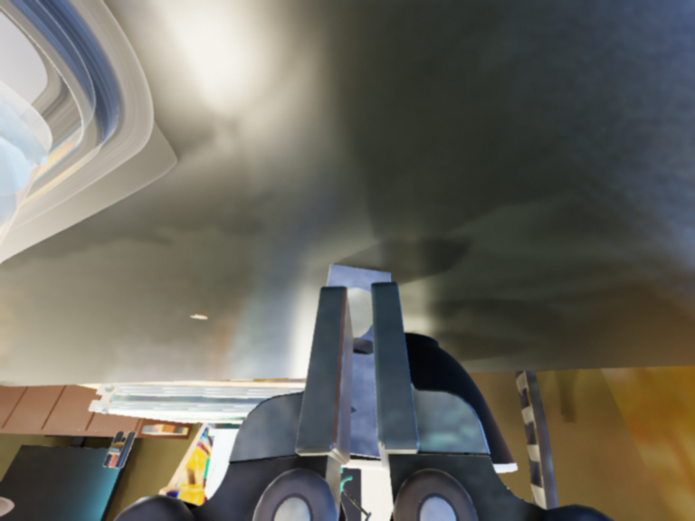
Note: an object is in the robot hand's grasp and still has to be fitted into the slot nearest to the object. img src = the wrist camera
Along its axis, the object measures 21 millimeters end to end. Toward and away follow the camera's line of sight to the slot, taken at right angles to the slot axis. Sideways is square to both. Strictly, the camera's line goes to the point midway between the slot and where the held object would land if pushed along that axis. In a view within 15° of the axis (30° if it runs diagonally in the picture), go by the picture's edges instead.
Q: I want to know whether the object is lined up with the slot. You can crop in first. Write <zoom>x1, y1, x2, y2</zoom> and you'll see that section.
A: <zoom>290, 260, 390, 360</zoom>
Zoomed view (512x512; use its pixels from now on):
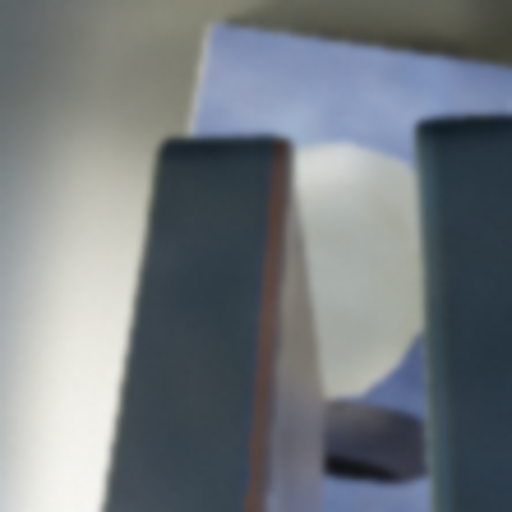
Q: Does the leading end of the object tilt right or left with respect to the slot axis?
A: right
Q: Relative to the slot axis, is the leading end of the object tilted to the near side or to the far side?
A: near side
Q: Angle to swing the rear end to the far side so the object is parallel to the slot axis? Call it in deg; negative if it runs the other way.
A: -15.7
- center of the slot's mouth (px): (332, 437)
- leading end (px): (321, 395)
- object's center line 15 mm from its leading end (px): (337, 224)
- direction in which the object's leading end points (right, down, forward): [-0.04, 0.78, 0.62]
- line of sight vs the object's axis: 35.9°
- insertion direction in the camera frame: [-0.10, 0.55, 0.83]
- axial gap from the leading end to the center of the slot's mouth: 7.7 mm
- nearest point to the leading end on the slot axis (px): (347, 399)
